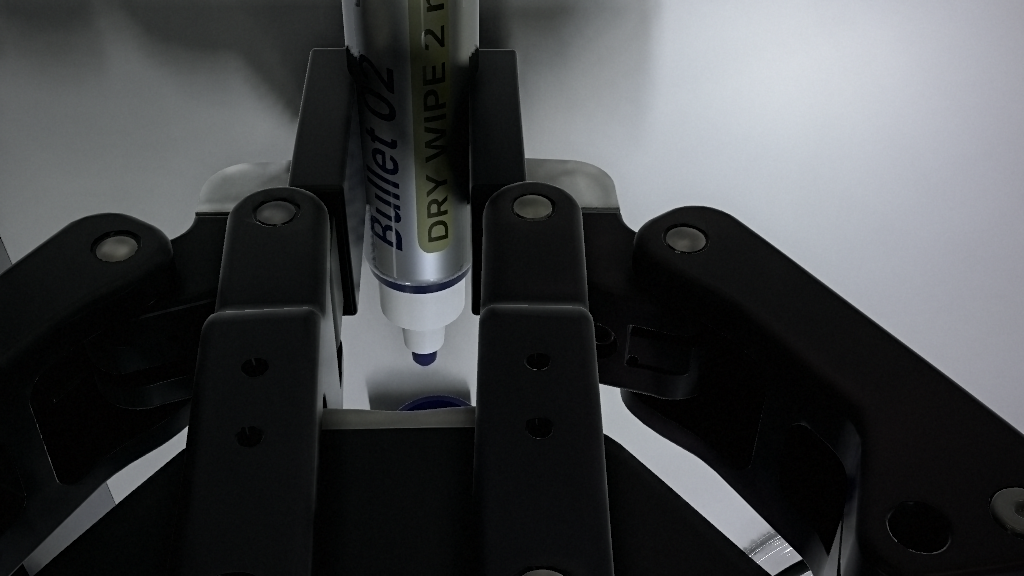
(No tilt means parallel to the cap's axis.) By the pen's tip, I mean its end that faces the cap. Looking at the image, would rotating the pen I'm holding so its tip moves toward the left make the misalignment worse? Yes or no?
Yes

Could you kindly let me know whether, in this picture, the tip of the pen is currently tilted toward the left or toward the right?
The tip is tilted toward the left.
